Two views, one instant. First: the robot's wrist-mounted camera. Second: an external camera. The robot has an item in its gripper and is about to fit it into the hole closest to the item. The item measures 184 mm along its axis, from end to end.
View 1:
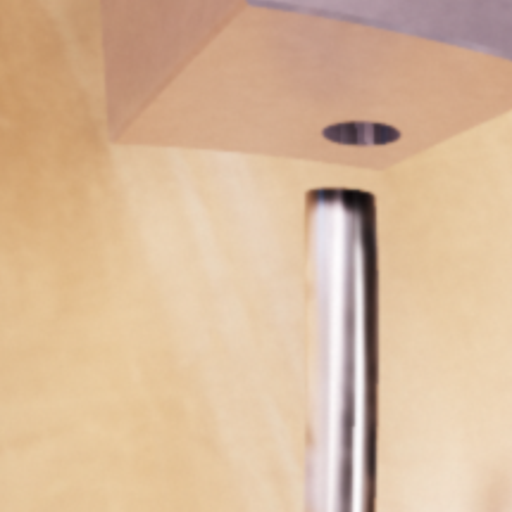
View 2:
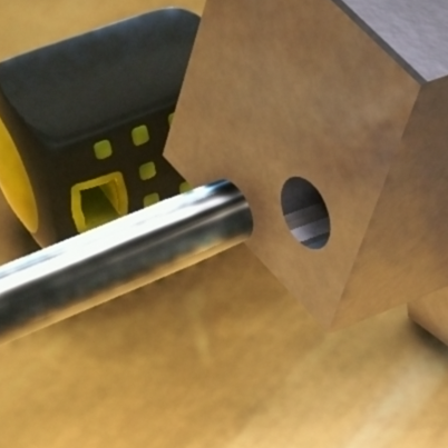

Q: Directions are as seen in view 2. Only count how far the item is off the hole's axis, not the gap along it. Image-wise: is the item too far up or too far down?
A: Too far up
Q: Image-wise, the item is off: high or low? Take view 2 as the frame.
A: High
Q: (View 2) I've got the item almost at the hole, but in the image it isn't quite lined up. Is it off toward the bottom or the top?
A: top
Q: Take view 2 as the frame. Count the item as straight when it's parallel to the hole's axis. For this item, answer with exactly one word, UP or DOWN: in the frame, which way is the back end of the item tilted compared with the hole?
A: DOWN
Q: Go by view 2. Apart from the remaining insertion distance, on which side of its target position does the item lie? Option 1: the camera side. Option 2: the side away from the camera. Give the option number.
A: 2
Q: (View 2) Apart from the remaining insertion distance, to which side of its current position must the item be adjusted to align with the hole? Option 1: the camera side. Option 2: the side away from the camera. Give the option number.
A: 1
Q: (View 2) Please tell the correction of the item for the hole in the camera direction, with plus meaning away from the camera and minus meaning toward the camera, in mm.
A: -1.8 mm
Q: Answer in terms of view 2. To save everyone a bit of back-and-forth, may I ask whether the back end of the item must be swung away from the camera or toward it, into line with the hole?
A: Toward
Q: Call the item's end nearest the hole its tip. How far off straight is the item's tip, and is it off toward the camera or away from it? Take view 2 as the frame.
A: 4°, toward the camera
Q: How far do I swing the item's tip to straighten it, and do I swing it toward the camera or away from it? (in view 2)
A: 4°, away from the camera
